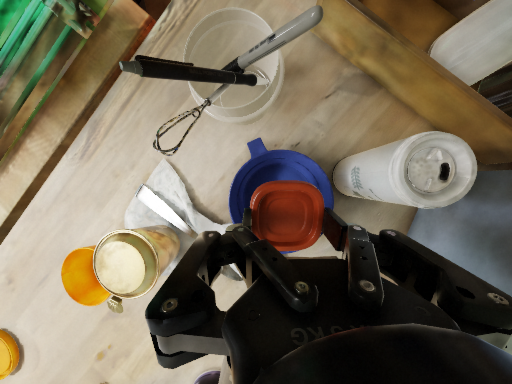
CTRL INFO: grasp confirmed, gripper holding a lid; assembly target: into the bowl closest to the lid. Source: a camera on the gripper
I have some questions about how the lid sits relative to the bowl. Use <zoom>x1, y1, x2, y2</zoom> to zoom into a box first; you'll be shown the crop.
<zoom>130, 50, 370, 290</zoom>
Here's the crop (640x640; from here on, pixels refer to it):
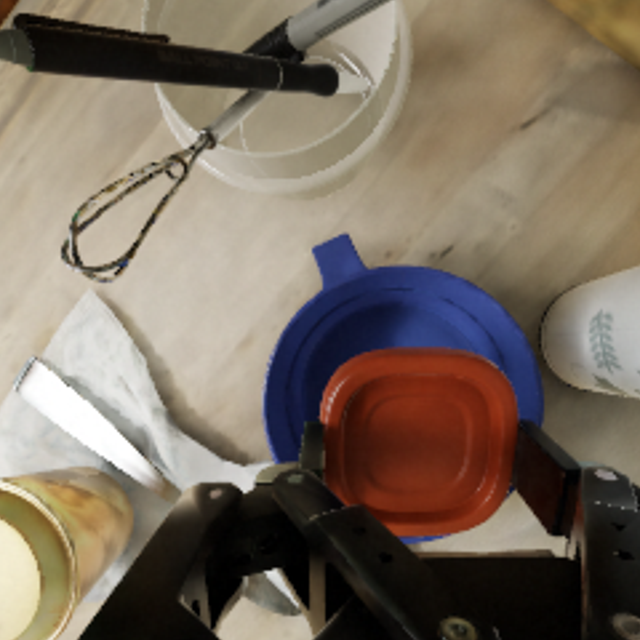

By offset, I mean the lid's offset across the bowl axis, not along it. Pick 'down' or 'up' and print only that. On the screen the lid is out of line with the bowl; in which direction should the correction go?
up

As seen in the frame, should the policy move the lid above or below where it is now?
Above

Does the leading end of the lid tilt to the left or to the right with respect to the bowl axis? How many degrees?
6° left

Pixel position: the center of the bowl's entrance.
(399, 406)

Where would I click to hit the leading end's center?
(414, 441)

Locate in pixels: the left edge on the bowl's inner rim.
(266, 405)

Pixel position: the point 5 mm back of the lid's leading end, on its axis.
(417, 446)

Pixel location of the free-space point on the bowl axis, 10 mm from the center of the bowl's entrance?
(400, 410)

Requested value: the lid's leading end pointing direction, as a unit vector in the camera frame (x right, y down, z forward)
[-0.02, -0.26, 0.97]

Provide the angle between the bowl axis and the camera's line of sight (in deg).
7

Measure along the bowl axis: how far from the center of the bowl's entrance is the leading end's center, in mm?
Unclear from nearly end-on: probably 2 to 20 mm. A side view would settle it.

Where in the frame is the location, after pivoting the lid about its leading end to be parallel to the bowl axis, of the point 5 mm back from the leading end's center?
(416, 443)

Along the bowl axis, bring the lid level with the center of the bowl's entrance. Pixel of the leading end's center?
(412, 435)

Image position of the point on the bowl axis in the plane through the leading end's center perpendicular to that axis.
(400, 410)

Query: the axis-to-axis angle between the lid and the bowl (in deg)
13
